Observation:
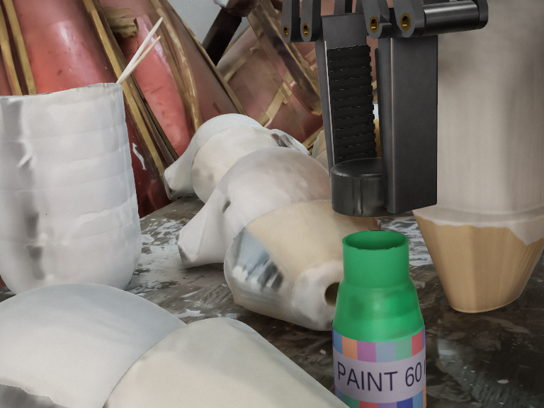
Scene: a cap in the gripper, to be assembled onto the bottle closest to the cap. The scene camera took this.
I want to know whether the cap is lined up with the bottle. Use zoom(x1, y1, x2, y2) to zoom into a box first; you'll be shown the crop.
zoom(280, 150, 430, 300)
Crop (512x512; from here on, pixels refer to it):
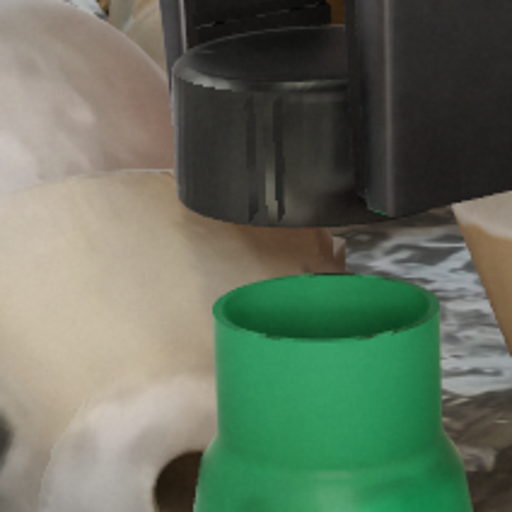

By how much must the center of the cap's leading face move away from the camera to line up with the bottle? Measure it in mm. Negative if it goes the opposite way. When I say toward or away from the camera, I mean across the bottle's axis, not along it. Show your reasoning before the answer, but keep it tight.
Lower end at (319, 188), bottle at (325, 306)
Gap along the axis ≈ 13.7 mm
Pushed straight on, it lands at (322, 293)
Its miss has a component of 13.1 px further from the camera
Scale that way ≈ 2.43 px/mm
Offset = 13.1 / 2.43 = 5.4 mm
So: -5.4

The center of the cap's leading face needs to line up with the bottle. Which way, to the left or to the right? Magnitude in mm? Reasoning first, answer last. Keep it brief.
Lower end at (319, 188), bottle at (325, 306)
Gap along the axis ≈ 13.7 mm
Pushed straight on, it lands at (322, 293)
Its miss has a component of 2.2 px to the left
Scale that way ≈ 8.06 px/mm
Offset = 2.2 / 8.06 = 0.3 mm
So: 0.3 mm right
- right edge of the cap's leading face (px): (464, 182)
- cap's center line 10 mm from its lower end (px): (315, 110)
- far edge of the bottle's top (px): (324, 272)
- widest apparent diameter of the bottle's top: 228 px
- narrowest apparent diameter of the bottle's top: 69 px
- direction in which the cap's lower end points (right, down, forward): [0.08, 0.96, 0.25]
